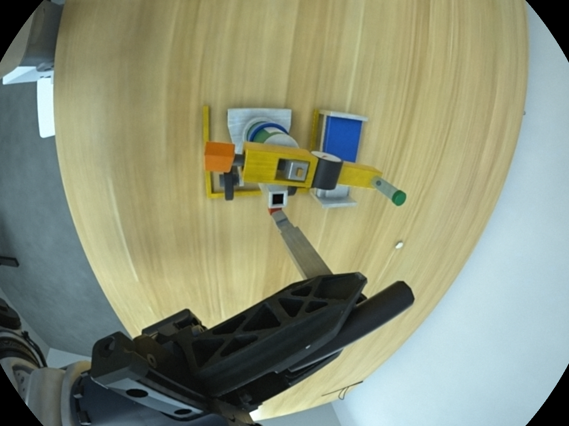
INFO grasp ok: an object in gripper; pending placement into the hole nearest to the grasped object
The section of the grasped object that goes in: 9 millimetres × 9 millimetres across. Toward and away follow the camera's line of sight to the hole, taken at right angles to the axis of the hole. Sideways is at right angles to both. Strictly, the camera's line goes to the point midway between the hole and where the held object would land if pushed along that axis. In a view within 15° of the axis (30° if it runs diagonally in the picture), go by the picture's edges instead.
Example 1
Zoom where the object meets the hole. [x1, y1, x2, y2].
[210, 150, 310, 250]
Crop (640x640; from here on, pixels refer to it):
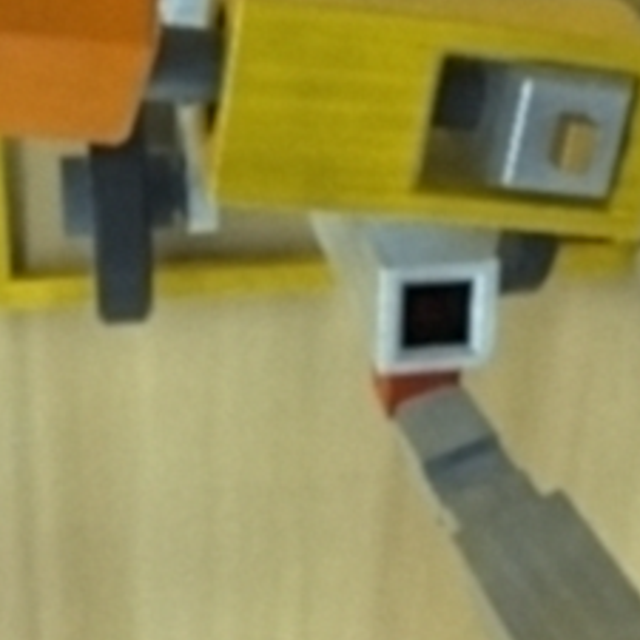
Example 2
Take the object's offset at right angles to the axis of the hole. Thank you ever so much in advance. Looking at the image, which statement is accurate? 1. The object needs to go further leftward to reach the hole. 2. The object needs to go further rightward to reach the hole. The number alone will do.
2
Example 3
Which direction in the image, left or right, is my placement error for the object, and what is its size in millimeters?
Left, 6.7 mm
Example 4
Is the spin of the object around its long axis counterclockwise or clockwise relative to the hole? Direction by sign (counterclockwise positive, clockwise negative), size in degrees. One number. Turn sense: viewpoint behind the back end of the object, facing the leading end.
17
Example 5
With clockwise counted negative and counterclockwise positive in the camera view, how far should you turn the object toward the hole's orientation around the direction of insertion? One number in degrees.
-17°
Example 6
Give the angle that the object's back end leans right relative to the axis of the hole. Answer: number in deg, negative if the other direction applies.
4
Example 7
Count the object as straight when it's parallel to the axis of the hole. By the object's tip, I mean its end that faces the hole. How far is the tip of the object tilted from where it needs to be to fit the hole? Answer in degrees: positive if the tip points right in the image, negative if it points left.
-4°
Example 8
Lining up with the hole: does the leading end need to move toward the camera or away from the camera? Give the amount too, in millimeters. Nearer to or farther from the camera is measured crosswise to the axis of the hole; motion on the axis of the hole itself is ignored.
Toward, 2.0 mm
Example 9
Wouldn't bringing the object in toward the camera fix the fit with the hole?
Yes
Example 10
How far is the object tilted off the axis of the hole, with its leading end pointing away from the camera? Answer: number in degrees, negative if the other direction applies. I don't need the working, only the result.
1
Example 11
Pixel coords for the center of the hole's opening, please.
[438, 318]
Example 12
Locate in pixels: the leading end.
[428, 416]
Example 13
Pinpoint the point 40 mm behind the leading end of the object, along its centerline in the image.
[554, 610]
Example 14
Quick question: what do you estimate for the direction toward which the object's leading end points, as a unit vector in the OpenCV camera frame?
[-0.32, -0.45, 0.83]
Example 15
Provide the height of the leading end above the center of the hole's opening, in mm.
15.6 mm
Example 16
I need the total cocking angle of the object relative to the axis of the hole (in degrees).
4 deg
